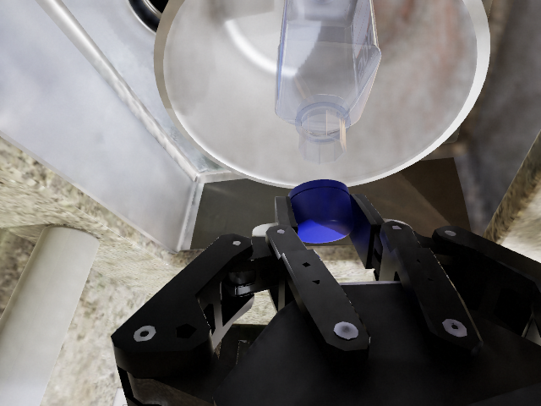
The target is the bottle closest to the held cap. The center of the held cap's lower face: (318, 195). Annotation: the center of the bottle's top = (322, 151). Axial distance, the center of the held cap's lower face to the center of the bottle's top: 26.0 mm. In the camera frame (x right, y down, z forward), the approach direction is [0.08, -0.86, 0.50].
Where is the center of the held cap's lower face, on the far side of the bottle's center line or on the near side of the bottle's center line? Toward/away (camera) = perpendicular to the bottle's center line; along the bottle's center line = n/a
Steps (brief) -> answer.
Leading end at (318, 195), bottle at (322, 151)
Gap along the axis ≈ 26.0 mm
Pushed straight on, it lands at (318, 155)
Its miss has a component of 4.7 px to the far side
Scale that way ≈ 1.14 px/mm
Offset = 4.7 / 1.14 = 4.1 mm
=> far side
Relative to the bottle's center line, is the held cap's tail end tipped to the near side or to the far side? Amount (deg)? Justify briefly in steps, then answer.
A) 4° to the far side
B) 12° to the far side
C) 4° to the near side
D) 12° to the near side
If it were straight, the held cap would be seen about 58° from end-on
It's seen about 62° from end-on
Its tail end leans 62 - 58 = 4° to the far side, so its leading end points to the near side
=> A
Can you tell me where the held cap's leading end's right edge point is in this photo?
(348, 191)
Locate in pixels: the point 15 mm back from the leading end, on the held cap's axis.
(321, 221)
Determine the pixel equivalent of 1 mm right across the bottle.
1.8
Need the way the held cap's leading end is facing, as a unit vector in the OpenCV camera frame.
[-0.05, -0.89, 0.46]
